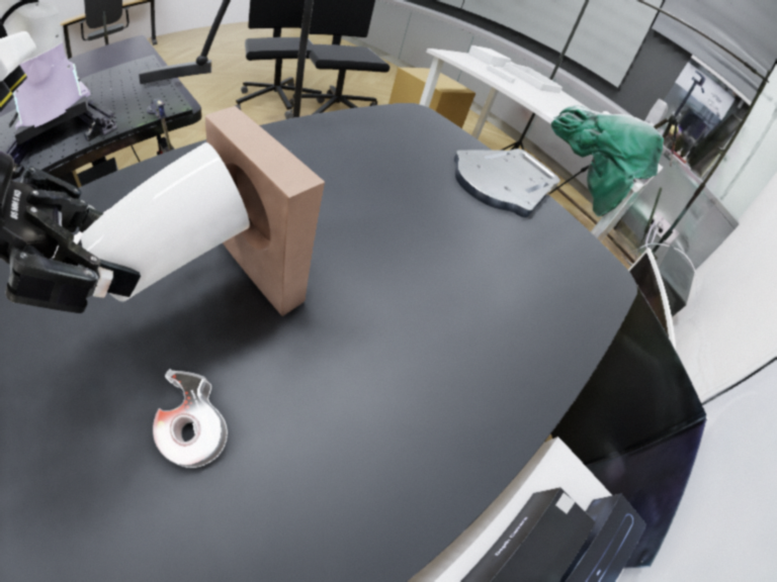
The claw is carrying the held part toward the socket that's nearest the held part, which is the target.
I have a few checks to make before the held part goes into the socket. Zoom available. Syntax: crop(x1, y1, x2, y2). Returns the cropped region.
crop(40, 40, 310, 310)
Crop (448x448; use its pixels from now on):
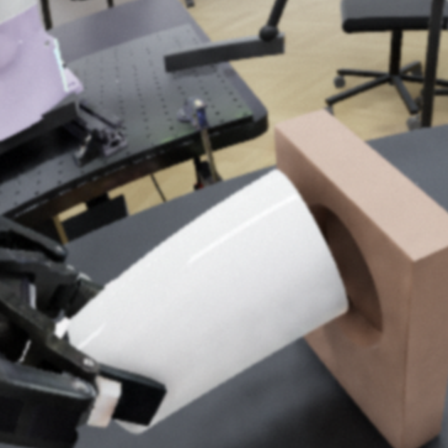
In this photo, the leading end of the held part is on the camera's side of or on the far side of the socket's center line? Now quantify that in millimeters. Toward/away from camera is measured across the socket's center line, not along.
Unclear from this view: probably between 12.0 mm to the camera's side and 0.0 mm. A closer look or another angle would help.
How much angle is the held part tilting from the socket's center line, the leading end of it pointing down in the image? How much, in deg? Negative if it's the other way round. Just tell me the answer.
-5.1
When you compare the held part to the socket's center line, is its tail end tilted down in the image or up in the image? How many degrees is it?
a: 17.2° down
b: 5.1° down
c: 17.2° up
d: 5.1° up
b
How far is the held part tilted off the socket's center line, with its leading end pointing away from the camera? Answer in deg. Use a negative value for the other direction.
-10.0
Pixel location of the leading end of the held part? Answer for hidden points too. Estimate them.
[309, 241]
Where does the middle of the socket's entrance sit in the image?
[338, 278]
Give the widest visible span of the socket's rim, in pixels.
157
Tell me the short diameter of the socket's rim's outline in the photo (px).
56
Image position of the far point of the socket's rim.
[315, 286]
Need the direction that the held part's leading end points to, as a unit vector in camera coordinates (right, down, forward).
[0.74, -0.55, 0.39]
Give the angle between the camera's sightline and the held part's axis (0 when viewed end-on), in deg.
80.8
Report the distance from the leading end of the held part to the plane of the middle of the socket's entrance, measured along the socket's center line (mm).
8.4
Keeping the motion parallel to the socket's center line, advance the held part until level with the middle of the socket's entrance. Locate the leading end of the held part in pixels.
[323, 235]
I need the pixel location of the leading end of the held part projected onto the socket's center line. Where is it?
[325, 284]
